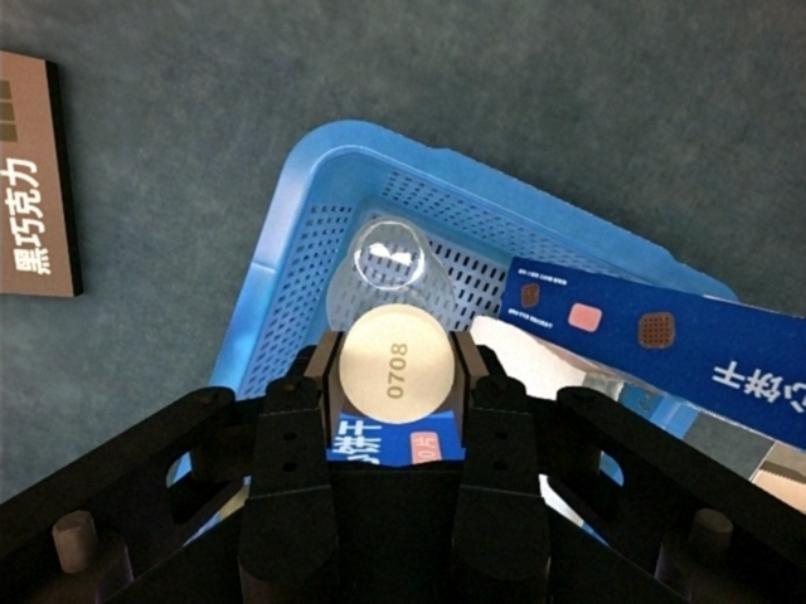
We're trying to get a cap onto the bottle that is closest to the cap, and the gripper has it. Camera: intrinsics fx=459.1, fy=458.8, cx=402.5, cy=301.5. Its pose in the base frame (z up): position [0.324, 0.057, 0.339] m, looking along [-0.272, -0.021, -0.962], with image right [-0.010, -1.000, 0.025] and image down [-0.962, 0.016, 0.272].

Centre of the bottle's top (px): [391, 331]
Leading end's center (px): [397, 354]
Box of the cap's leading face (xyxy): [344, 302, 449, 403]
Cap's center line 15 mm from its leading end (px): [397, 369]
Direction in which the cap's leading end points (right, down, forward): [-0.02, -0.20, 0.98]
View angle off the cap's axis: 18°
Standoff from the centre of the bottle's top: 0.0218 m
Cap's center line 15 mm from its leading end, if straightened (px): [397, 372]
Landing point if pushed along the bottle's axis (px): [396, 332]
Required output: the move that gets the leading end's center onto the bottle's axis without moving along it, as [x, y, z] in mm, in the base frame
[0.4, 1.8, 0.0]
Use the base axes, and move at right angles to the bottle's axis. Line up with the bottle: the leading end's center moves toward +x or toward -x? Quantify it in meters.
+x, 0.0004 m
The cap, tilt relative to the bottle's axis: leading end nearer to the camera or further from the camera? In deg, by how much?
Further, 4°
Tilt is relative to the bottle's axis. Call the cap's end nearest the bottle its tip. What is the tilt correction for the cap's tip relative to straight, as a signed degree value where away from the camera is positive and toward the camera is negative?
-4°
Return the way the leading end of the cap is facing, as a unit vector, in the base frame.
[-0.07, -0.01, -1.00]
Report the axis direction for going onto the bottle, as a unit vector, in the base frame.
[0.00, 0.00, -1.00]
